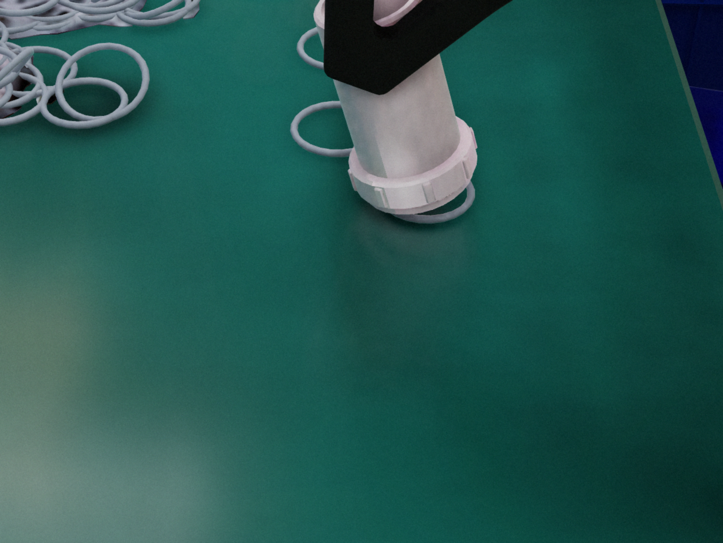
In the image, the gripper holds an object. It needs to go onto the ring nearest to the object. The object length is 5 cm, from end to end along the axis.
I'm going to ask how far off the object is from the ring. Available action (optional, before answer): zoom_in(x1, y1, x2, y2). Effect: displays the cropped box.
zoom_in(280, 80, 500, 300)
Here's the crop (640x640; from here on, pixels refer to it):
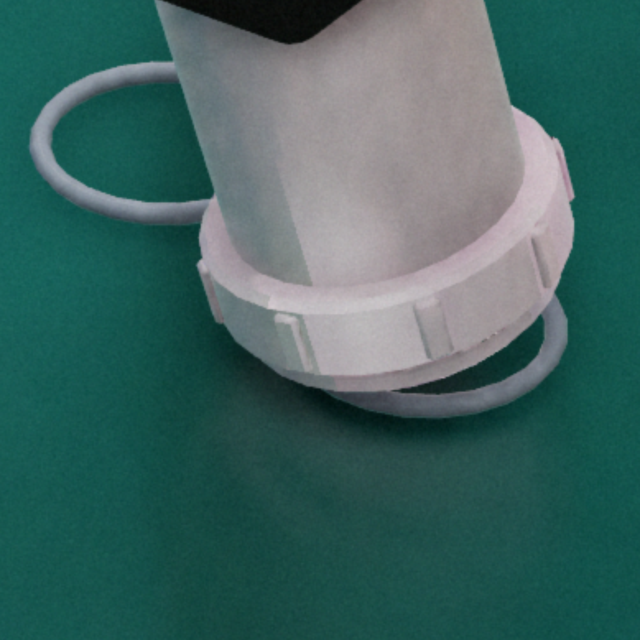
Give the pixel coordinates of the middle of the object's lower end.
(405, 295)
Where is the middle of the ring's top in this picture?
(423, 316)
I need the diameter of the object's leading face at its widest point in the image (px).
323
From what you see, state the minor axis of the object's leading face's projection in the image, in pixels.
185
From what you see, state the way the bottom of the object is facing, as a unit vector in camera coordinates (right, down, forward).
[0.25, 0.75, 0.61]
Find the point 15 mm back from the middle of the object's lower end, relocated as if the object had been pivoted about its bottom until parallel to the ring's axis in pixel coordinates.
(411, 143)
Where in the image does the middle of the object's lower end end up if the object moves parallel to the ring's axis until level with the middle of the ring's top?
(403, 340)
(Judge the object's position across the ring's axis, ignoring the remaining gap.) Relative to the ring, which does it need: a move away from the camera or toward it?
away
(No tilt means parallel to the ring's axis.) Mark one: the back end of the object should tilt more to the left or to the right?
right
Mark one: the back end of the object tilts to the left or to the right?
left
